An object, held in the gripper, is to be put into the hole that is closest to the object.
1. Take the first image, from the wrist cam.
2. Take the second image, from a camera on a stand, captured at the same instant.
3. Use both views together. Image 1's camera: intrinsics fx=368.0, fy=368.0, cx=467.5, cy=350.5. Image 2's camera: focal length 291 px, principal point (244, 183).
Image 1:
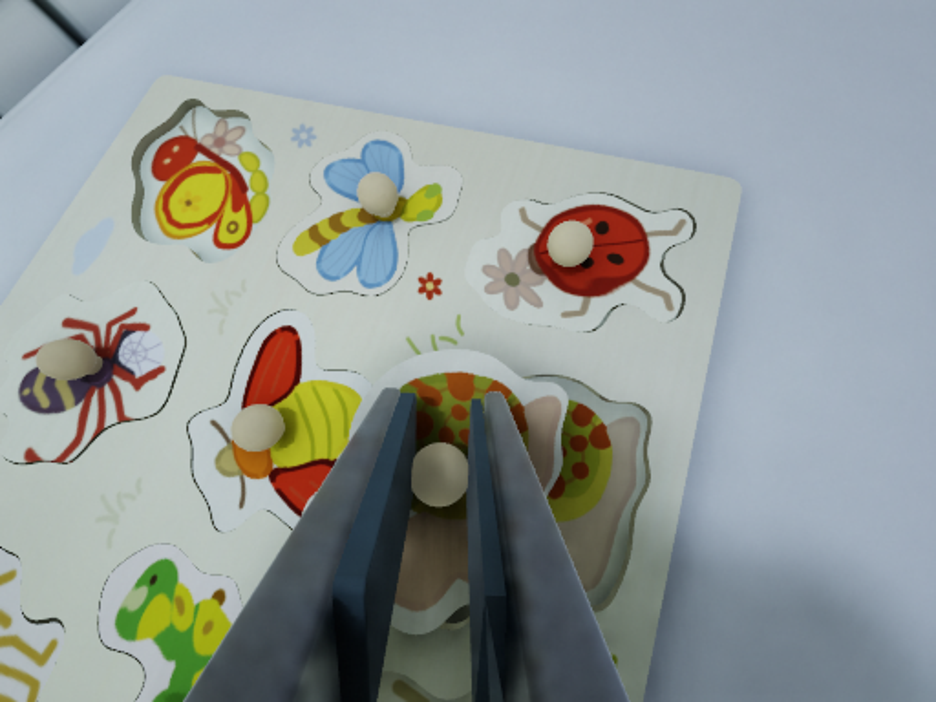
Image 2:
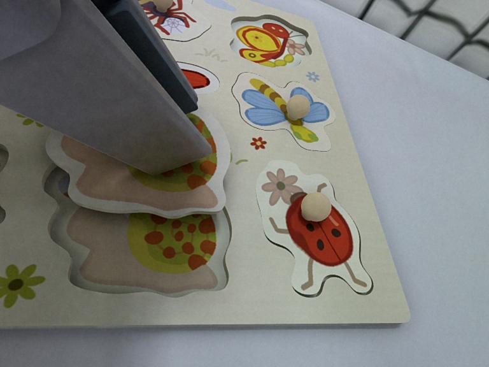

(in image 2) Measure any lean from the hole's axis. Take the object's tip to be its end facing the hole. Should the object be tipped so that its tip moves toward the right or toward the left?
Its tip should move toward the left.

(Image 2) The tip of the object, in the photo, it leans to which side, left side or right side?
right

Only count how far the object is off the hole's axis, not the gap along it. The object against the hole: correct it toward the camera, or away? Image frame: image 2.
toward the camera

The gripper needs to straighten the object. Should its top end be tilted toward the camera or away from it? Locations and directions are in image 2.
away
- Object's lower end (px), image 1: (433, 494)
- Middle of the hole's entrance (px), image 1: (531, 504)
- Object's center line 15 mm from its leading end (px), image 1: (429, 512)
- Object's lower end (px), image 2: (136, 147)
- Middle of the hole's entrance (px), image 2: (138, 220)
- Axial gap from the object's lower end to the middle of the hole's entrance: 12.6 mm
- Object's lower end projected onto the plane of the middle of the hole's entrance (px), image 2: (136, 166)
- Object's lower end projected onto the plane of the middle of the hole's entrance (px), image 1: (442, 488)

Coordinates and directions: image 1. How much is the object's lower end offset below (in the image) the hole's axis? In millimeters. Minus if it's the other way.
-3.5

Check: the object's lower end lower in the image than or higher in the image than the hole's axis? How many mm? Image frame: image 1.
Higher, 3.5 mm
